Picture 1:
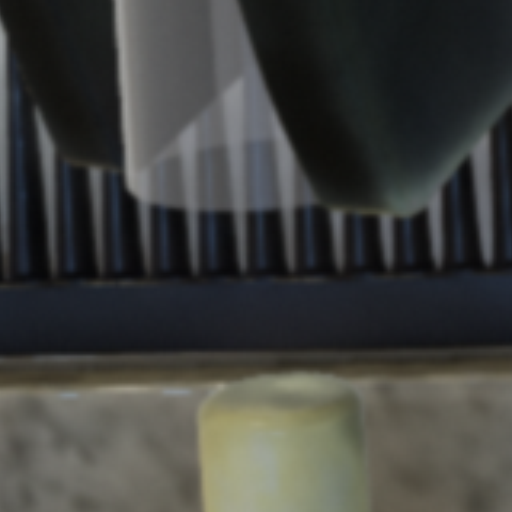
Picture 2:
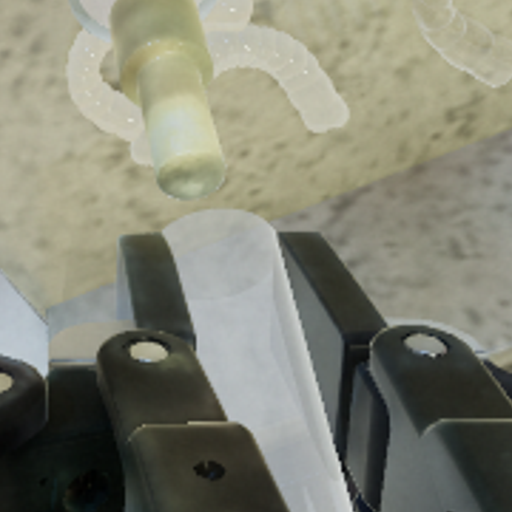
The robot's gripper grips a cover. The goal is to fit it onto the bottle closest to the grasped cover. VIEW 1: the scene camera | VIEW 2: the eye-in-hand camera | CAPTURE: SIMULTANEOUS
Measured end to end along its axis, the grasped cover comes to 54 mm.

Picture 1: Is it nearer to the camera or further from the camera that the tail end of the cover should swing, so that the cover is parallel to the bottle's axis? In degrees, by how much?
further, 3 degrees
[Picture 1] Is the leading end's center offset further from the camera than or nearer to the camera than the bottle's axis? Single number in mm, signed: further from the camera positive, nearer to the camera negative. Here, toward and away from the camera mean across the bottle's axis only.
+2.4
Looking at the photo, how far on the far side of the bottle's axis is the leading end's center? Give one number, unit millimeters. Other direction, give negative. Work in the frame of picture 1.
+2.4
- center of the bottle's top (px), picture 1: (279, 393)
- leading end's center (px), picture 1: (273, 172)
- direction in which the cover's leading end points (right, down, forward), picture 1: [0.07, 0.99, 0.13]
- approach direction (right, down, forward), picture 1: [0.06, 1.00, 0.08]
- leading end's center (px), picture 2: (213, 255)
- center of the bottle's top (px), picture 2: (192, 178)
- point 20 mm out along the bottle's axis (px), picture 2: (212, 266)
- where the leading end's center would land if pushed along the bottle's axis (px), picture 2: (196, 187)
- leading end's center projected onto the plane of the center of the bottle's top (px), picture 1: (288, 382)
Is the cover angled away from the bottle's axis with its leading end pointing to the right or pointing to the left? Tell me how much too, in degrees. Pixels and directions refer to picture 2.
right, 1 degree
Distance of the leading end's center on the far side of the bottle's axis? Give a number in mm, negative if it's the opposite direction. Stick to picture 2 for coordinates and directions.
+2.4
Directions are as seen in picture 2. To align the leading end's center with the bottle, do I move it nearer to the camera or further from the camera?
nearer
